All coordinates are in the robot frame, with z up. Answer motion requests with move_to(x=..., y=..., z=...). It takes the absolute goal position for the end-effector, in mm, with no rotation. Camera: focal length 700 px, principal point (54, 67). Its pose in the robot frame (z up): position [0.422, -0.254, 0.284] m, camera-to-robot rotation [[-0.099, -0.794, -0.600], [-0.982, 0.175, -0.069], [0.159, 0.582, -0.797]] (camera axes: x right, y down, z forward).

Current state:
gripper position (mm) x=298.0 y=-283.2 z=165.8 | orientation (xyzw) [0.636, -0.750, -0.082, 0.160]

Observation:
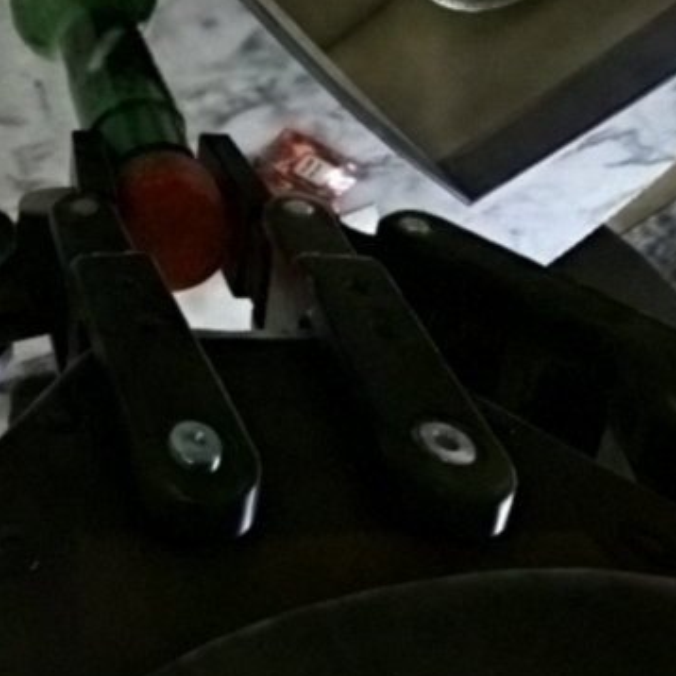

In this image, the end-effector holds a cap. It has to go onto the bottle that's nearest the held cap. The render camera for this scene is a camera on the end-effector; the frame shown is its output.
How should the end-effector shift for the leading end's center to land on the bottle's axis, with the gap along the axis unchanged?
move_to(x=298.0, y=-283.5, z=165.8)
